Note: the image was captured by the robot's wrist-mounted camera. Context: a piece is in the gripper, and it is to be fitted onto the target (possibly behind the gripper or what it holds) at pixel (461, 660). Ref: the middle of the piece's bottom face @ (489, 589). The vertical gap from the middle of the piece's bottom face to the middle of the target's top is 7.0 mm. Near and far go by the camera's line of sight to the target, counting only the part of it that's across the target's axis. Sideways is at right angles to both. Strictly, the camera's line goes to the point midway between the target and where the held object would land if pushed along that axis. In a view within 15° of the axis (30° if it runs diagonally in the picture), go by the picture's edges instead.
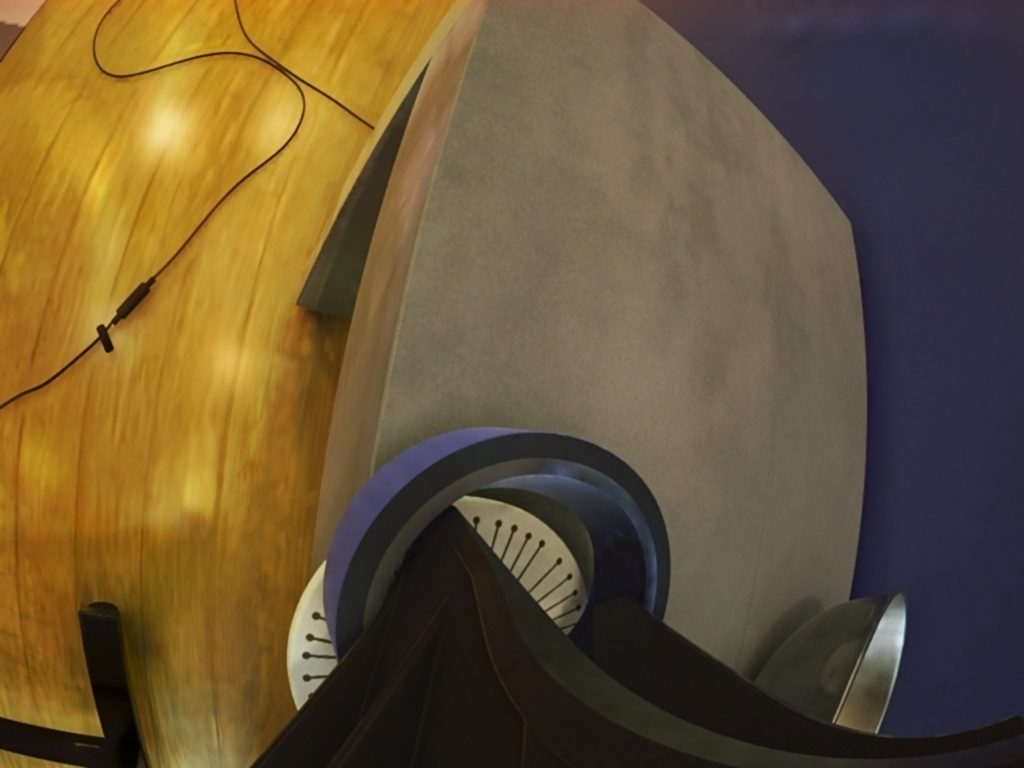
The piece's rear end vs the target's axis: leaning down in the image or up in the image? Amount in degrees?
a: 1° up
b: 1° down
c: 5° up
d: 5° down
d
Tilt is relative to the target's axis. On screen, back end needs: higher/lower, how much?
Higher, 5°
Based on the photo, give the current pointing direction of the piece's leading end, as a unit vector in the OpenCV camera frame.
[-0.47, 0.04, 0.88]
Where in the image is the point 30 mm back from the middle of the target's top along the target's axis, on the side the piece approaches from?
(512, 704)
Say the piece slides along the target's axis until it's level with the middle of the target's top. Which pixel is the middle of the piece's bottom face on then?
(478, 582)
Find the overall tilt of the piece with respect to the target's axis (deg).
5°
